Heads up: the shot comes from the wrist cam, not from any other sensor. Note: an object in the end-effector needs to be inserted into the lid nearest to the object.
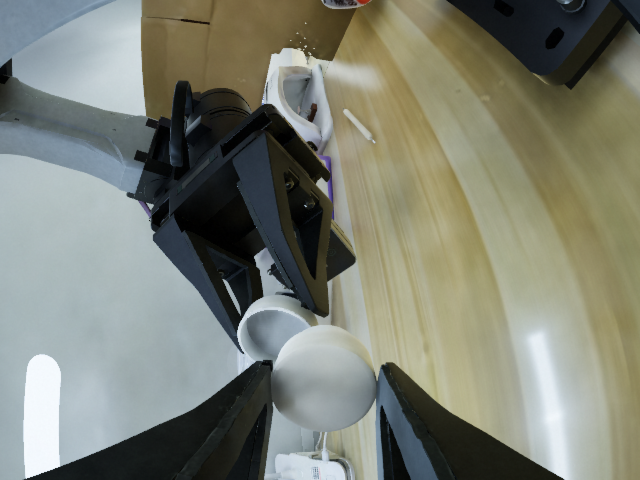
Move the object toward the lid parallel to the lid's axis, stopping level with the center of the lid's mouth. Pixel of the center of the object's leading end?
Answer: (326, 347)
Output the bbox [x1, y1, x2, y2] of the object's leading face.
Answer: [287, 325, 363, 391]
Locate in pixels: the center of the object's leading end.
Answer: (325, 359)
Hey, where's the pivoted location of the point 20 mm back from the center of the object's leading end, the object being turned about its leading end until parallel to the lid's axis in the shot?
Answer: (321, 397)
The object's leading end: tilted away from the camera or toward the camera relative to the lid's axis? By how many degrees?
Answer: Away, 14°
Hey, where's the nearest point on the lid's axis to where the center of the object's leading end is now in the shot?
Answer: (272, 354)
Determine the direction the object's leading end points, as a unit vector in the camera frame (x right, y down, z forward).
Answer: [0.05, -0.06, 1.00]
